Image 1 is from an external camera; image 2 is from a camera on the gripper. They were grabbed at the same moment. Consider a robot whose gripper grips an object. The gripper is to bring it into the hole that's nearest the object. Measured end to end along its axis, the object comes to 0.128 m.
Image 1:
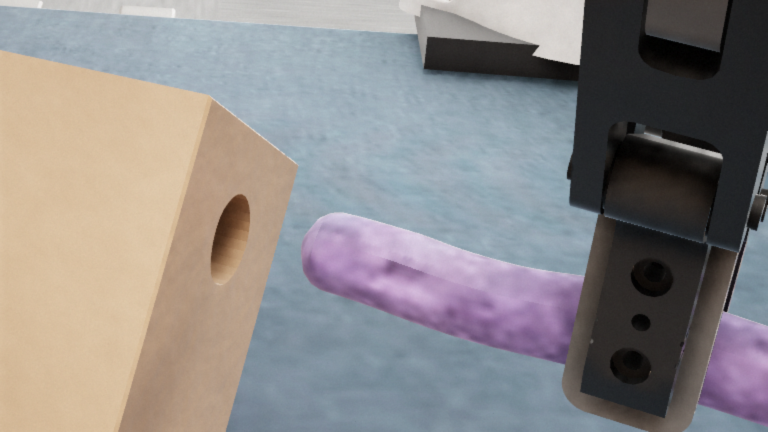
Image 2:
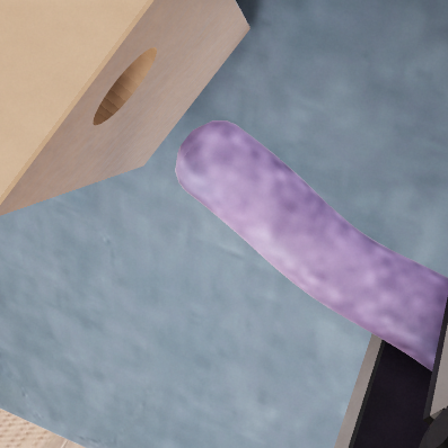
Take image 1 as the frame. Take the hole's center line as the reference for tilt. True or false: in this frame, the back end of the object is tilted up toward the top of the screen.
False

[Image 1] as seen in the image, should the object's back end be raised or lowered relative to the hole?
it should be raised.

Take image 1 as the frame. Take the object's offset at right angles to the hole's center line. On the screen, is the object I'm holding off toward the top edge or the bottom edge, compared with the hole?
top

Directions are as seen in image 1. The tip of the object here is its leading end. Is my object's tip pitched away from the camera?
Yes.
